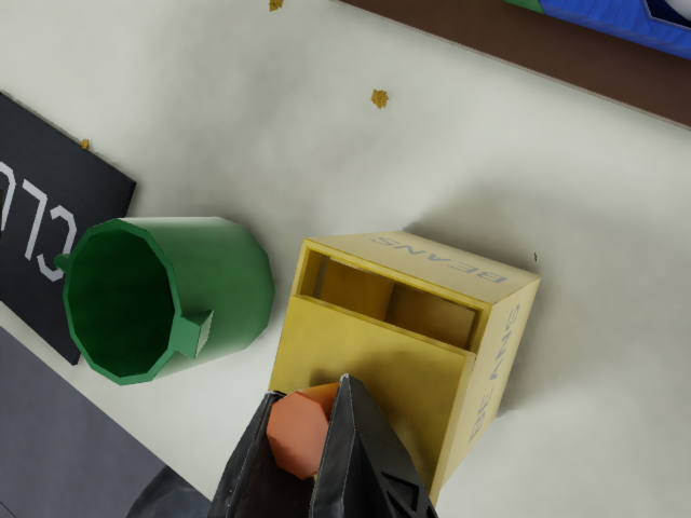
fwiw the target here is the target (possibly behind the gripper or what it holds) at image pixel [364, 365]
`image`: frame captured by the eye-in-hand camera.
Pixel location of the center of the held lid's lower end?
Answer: x=363, y=415
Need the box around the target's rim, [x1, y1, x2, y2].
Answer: [268, 247, 481, 492]
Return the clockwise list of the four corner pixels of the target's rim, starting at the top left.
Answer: x=307, y=247, x=481, y=310, x=425, y=492, x=268, y=410
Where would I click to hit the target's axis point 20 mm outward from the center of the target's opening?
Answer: x=324, y=386
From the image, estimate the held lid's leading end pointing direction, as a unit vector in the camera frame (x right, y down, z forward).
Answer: [0.53, 0.08, 0.85]
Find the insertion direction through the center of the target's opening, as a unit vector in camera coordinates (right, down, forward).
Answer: [0.47, -0.07, 0.88]
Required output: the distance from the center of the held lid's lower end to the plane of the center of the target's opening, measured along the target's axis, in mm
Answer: 10.0
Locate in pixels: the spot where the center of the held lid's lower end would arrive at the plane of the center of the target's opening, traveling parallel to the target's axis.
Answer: x=380, y=402
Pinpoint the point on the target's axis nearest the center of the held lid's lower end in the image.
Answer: x=345, y=375
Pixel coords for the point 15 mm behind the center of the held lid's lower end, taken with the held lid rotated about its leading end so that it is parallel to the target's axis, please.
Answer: x=332, y=437
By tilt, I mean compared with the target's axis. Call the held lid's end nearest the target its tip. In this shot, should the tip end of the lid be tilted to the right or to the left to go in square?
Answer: It should be tilted to the left.
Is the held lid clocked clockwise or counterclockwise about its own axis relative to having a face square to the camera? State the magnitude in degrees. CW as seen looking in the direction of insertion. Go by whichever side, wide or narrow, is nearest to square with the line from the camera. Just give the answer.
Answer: 36° clockwise
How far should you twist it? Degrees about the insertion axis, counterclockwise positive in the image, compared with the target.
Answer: -4
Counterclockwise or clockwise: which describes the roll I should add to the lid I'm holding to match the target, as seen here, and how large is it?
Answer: Clockwise, 4°.
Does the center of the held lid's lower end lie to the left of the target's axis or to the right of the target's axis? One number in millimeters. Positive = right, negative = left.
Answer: 4.7
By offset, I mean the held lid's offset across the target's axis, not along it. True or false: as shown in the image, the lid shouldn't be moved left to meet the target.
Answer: False
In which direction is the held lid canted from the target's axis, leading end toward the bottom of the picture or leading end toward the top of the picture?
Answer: Down
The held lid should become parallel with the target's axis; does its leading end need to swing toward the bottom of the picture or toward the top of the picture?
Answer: Up
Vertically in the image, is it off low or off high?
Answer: Low
